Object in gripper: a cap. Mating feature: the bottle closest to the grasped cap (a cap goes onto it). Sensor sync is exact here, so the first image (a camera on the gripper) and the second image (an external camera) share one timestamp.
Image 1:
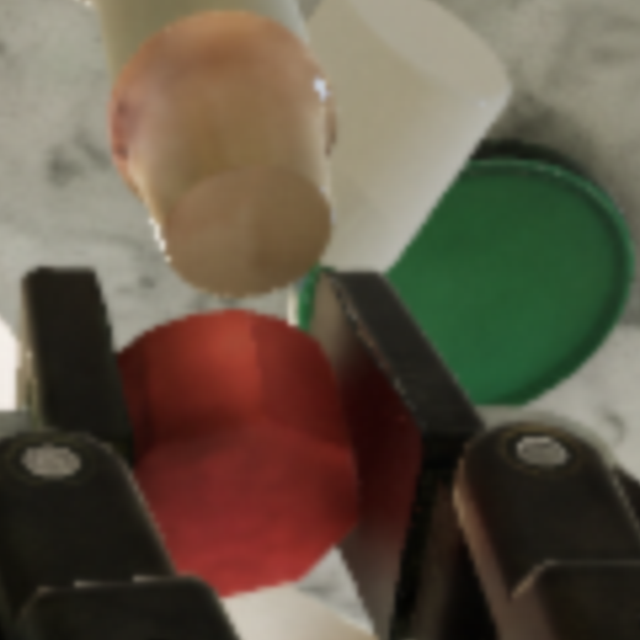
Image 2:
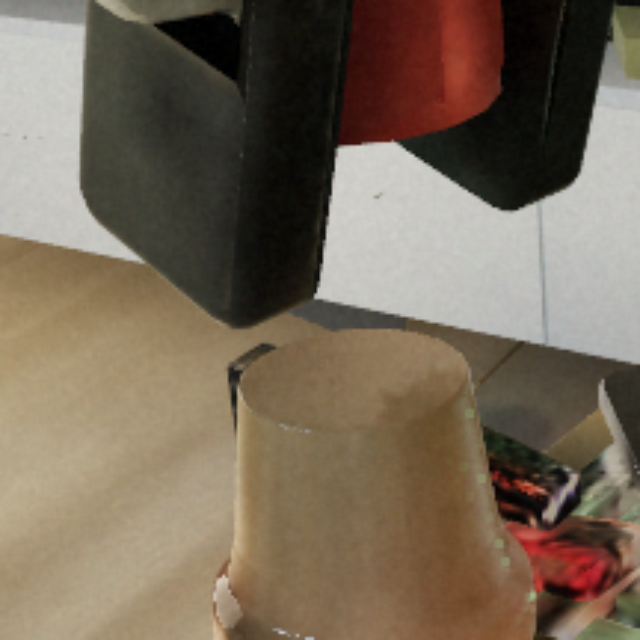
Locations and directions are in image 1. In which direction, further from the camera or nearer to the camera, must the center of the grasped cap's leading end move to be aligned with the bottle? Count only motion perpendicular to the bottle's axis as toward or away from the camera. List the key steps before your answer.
Image 1: leading end at x=212, y=405, bottle at x=248, y=234
Image 2: leading end at x=346, y=96, bottle at x=353, y=375
Let g be the gap along the axis, d the offset away from image 1's camera, and s the offset to the right in image 1
s ≈ -6.8 mm
In image 1 it looks 15.3 mm out along the axis: 0.64 g + 0.77 d + 0.02 s = 15.3
In image 2 it looks 21.6 mm out along the axis: 0.9 g + 0.24 d - 0.36 s = 21.6
Solving: g = 20.5 mm, d = 3.0 mm
So: nearer
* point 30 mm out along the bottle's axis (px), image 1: x=293, y=440
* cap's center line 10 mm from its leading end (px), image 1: x=225, y=480
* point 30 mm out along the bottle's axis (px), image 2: x=322, y=3
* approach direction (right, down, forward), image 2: [0.07, 0.96, 0.27]
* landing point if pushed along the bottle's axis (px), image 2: x=365, y=335
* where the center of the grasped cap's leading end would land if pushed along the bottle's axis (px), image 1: x=189, y=269
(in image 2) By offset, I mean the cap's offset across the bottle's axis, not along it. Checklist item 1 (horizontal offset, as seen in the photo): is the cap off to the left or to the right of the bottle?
Right
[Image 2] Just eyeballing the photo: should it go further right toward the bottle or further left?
It should go further left.
